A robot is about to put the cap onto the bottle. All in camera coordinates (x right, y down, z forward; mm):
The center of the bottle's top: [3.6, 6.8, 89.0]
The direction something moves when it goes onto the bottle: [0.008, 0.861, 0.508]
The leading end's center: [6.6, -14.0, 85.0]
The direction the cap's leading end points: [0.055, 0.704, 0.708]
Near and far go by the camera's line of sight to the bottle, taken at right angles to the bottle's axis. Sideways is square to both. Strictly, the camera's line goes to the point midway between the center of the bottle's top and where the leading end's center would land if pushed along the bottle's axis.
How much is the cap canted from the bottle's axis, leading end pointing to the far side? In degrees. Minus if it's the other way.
15
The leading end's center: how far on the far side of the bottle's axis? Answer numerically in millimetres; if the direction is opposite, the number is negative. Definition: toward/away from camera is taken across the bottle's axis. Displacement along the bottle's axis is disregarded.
7.3
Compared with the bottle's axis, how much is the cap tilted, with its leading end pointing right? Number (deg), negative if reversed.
2
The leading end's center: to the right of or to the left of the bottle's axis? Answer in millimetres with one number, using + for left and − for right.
-2.7
